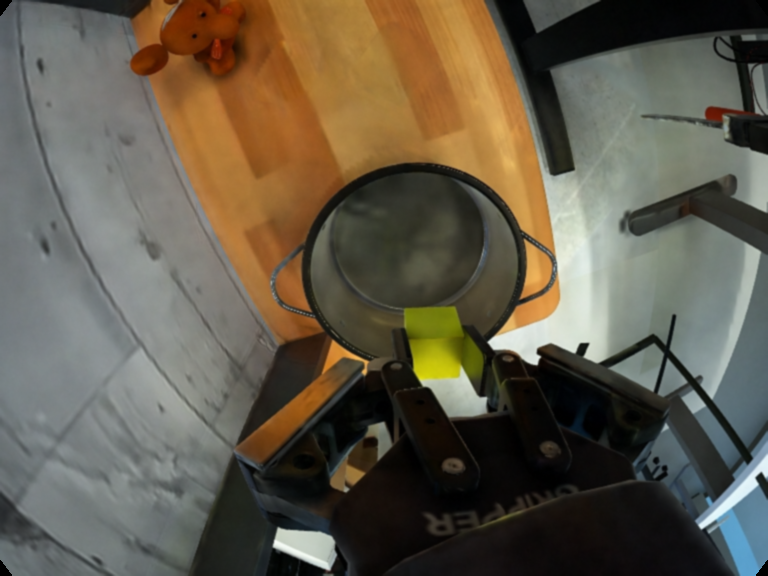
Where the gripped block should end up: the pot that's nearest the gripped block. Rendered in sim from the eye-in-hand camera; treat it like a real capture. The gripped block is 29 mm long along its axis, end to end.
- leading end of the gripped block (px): (429, 327)
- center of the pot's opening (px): (416, 281)
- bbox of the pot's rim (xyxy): [310, 172, 518, 364]
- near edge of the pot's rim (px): (395, 174)
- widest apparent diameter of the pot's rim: 211 px
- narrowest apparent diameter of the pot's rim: 190 px
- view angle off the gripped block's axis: 36°
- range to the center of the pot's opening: 18.0 cm
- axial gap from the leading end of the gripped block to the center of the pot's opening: 0.003 m
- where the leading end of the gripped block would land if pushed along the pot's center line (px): (428, 324)
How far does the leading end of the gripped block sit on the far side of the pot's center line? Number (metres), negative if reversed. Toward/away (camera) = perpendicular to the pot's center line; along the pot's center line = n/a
0.030
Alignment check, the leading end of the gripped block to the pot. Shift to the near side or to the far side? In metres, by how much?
0.030 m to the near side
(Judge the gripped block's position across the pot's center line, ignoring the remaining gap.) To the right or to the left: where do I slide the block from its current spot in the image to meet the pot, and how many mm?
To the left, 2 mm
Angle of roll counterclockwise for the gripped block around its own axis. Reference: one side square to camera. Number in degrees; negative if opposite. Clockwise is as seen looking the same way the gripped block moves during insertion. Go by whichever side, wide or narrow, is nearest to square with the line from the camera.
-10
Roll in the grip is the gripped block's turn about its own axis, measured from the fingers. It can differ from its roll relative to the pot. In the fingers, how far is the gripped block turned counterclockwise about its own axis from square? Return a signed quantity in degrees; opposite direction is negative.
1
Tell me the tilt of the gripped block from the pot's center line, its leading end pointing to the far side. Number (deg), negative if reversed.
-1
